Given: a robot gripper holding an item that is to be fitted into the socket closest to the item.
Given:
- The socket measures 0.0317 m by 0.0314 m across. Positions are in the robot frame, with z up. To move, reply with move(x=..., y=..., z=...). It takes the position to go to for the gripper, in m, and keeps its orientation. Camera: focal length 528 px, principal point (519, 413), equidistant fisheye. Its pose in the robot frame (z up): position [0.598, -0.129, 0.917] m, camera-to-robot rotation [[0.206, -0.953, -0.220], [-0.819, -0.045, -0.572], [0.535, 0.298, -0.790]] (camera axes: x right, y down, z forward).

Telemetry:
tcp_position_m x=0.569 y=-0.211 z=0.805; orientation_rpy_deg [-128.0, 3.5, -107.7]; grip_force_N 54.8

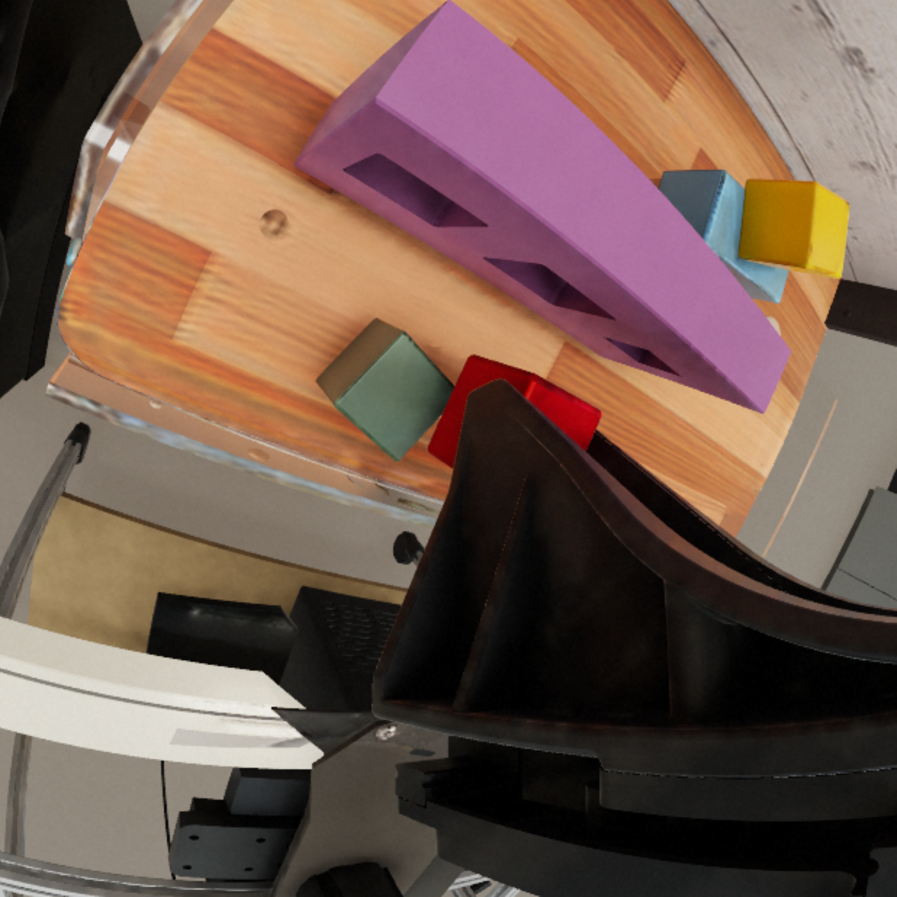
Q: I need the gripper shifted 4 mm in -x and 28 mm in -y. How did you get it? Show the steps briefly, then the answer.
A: Now at x=0.569 y=-0.211 z=0.805
Move by x=-0.004 y=-0.028 z=0.000
x: 0.569 - 0.004 = 0.565
y: -0.211 - 0.028 = -0.239
z: 0.805 + 0.000 = 0.805
Answer: move(x=0.565, y=-0.239, z=0.805)
